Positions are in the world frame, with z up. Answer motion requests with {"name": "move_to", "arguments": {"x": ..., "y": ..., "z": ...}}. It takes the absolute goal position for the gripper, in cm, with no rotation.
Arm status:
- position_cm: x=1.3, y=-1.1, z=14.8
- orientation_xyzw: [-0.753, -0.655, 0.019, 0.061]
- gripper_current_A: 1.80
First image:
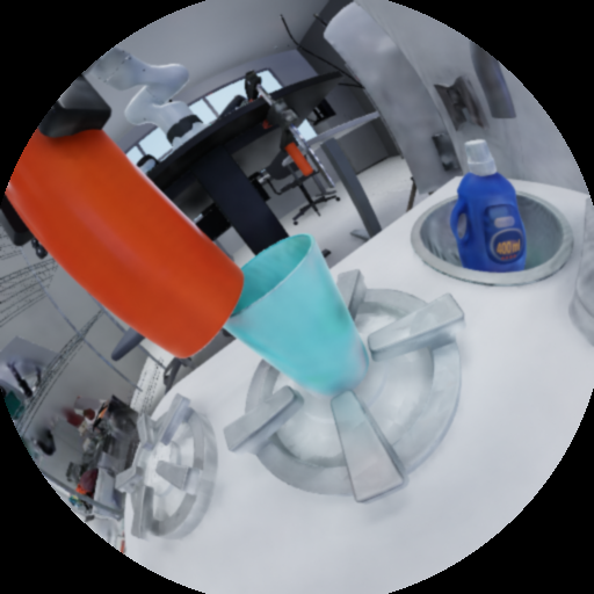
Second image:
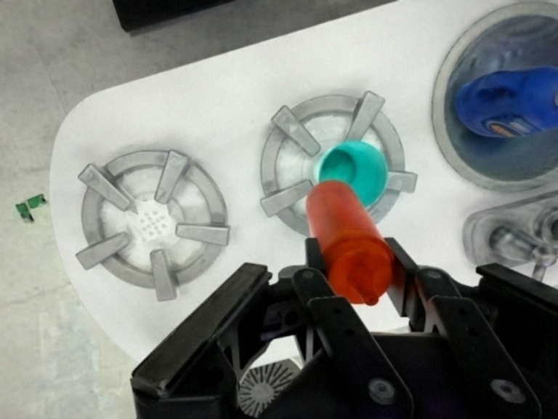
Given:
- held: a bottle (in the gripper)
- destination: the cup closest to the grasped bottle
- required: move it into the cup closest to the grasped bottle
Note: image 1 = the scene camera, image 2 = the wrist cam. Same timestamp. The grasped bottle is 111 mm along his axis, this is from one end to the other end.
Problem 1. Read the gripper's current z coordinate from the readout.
14.8 cm

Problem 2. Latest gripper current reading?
1.80 A
